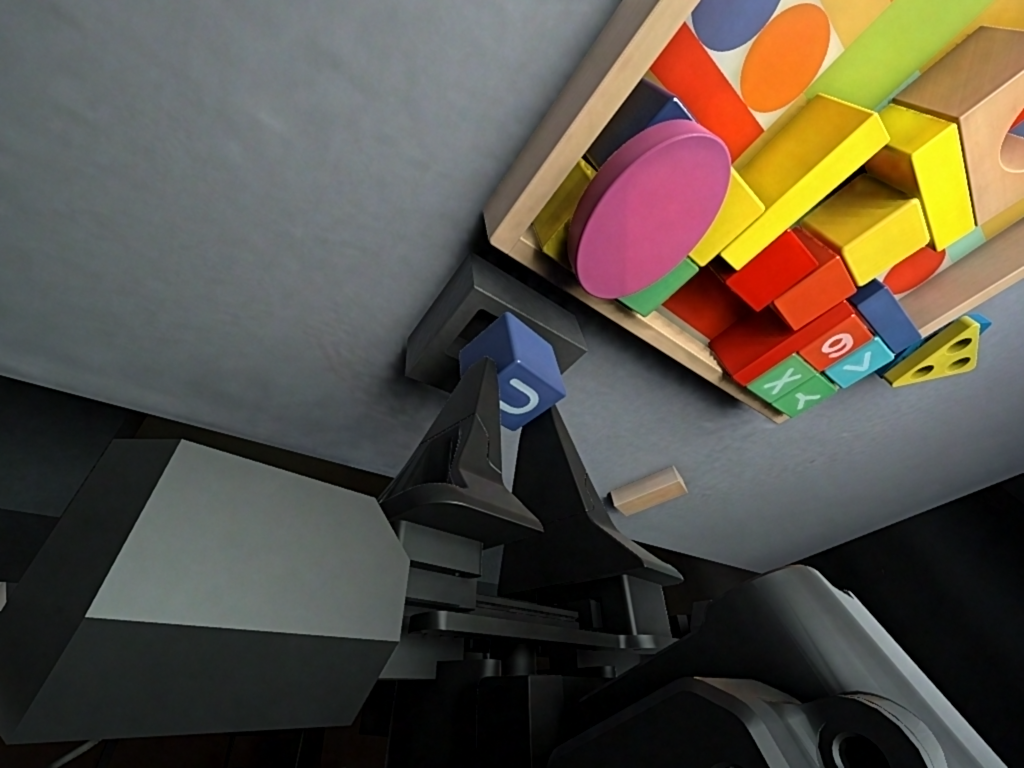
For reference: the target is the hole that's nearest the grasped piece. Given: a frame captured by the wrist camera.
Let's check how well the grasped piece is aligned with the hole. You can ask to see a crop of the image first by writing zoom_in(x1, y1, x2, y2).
zoom_in(400, 230, 630, 460)
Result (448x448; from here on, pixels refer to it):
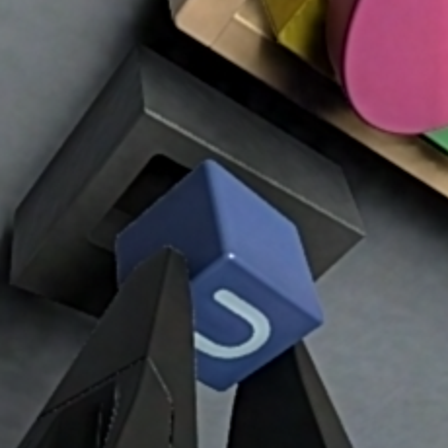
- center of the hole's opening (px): (172, 223)
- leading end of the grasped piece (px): (206, 232)
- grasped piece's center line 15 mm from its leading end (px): (215, 279)
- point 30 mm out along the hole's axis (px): (186, 316)
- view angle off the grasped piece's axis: 42 deg
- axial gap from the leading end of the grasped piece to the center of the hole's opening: 13.2 mm

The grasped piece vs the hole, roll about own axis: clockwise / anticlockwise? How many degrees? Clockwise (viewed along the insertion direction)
clockwise, 9 deg

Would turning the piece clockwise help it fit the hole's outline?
No.

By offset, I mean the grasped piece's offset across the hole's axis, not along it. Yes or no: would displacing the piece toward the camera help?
No

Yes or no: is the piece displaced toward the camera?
Yes

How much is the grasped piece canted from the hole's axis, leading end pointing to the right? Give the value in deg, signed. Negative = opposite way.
0
